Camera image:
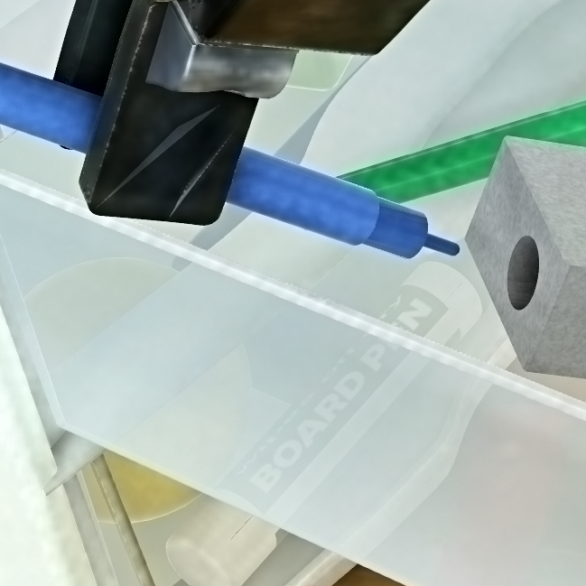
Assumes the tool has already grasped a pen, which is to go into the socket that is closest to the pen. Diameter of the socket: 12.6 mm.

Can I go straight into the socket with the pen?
No. Swing the pen's rear end 9 degrees down in the image and 13 degrees away from the camera, pivoting on its leading end. Shift the pen 2.2 mm down in the image and 1.9 mm away from the camera. Then push it straight in.
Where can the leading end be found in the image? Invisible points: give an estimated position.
(458, 250)
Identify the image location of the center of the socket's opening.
(522, 272)
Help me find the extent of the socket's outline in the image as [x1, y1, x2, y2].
[507, 235, 539, 310]
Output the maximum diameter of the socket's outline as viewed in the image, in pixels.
75 px
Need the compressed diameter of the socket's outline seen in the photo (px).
31 px
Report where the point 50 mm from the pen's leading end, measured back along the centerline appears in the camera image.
(210, 165)
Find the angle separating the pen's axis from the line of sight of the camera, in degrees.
55 degrees
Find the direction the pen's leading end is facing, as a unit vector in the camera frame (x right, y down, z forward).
[0.82, 0.28, 0.51]
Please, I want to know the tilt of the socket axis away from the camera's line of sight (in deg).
66 degrees
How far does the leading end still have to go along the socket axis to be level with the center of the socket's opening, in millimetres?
12.9 mm
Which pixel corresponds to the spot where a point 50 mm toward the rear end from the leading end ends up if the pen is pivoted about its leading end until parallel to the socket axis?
(171, 212)
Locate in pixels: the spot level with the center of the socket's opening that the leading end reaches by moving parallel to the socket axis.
(529, 260)
